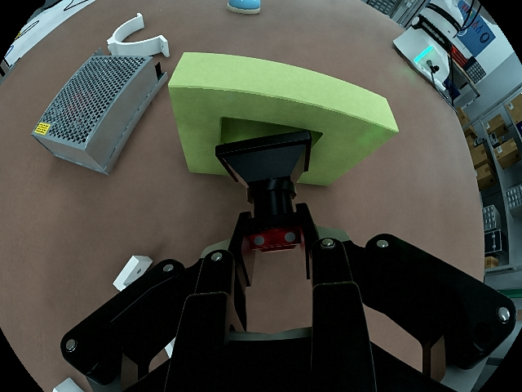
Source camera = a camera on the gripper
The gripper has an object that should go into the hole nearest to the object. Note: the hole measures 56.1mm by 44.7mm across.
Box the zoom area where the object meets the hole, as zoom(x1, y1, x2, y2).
zoom(180, 90, 410, 320)
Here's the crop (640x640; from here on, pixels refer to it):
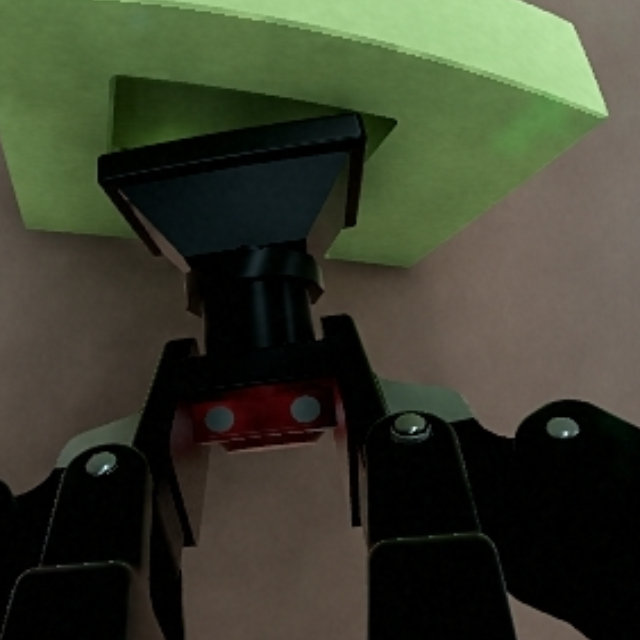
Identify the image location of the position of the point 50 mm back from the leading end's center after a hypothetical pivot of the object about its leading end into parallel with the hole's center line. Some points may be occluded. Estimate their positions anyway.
[236, 412]
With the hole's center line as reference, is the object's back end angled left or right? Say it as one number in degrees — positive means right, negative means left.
+7
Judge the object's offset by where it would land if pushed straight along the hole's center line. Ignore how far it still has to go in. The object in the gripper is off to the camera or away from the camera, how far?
Away from the camera, 2.9 mm.
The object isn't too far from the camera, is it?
Yes, it is.
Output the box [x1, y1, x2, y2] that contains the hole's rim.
[105, 74, 400, 215]
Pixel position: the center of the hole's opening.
[236, 156]
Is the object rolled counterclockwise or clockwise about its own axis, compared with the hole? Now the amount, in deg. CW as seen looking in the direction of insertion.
Counterclockwise, 21°
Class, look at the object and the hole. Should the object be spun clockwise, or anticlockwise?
clockwise
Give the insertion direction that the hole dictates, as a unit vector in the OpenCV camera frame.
[0.02, -0.95, 0.31]
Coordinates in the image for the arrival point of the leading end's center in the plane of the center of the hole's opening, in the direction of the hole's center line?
[239, 163]
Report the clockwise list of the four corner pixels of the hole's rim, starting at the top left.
[110, 74], [400, 120], [322, 215], [105, 190]
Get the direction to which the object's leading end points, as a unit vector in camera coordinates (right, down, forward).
[-0.10, -0.94, 0.32]
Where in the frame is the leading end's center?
[239, 178]
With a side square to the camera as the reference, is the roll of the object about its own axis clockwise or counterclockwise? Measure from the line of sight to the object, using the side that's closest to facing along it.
Counterclockwise
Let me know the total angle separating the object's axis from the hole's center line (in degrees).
7°
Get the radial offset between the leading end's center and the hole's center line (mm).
3.0 mm
